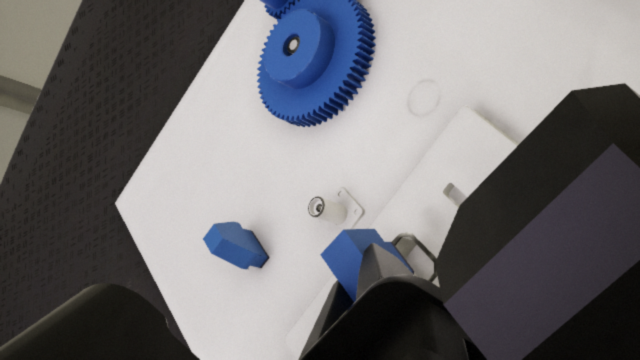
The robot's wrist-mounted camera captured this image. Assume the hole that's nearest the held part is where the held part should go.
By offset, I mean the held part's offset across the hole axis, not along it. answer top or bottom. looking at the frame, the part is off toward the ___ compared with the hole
bottom
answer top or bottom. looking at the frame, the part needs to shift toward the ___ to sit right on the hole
top
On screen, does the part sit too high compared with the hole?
No
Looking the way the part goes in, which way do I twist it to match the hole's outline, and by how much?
Counterclockwise, 10°
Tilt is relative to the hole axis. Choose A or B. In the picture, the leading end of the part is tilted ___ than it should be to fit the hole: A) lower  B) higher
B
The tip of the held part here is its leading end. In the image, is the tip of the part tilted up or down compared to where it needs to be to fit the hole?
up
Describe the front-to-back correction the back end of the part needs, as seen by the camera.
Leaning away from the camera
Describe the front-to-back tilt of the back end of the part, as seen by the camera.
Leaning toward the camera
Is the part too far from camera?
No
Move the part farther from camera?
Yes
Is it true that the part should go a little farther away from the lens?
Yes
